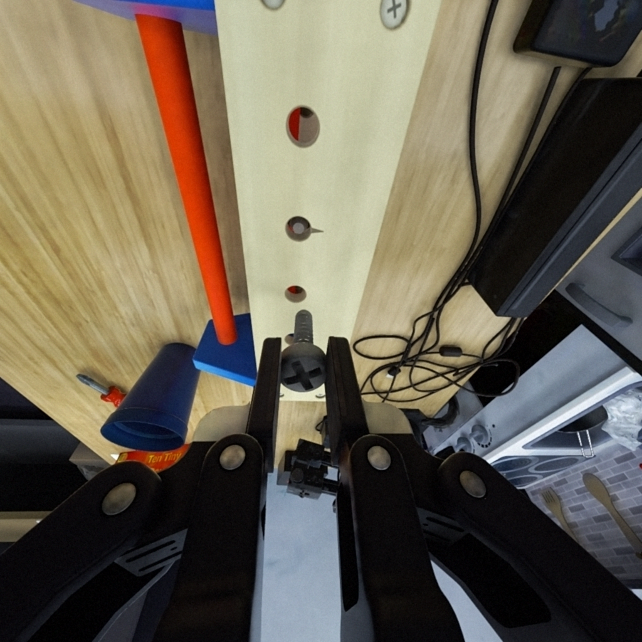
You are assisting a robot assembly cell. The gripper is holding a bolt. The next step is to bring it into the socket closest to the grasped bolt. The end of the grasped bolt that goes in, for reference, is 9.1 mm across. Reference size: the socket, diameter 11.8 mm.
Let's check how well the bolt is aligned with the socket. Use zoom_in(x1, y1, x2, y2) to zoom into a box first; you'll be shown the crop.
zoom_in(260, 250, 370, 360)
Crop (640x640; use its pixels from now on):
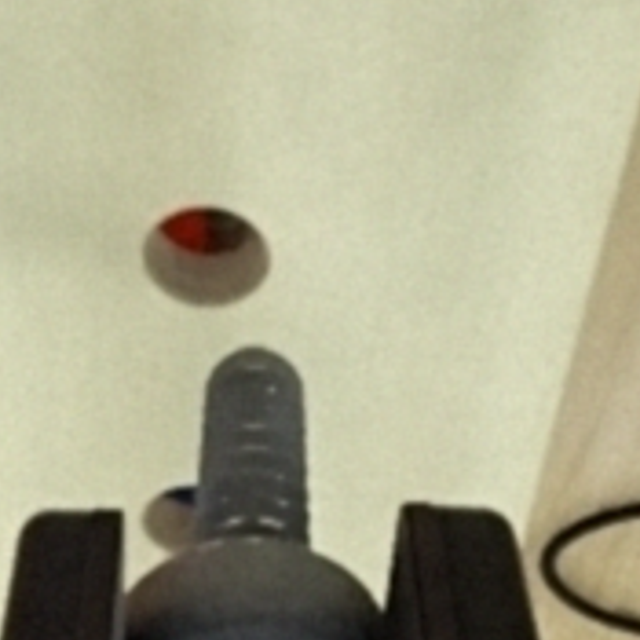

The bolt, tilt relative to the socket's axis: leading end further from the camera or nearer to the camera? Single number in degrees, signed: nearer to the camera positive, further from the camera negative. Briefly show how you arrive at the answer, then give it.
If it were straight, the bolt would be seen about 42° from end-on
It's seen about 28° from end-on
Its rear end leans 42 - 28 = 14° nearer to the camera, so its leading end points further from the camera
Answer: -14
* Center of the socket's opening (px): (207, 258)
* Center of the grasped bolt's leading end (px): (255, 369)
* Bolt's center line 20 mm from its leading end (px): (252, 484)
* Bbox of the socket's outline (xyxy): [147, 209, 266, 304]
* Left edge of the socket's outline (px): (147, 255)
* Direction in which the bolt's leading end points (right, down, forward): [-0.05, -0.49, 0.87]
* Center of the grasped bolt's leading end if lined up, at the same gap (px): (198, 380)
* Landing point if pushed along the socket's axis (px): (258, 247)
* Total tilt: 14°
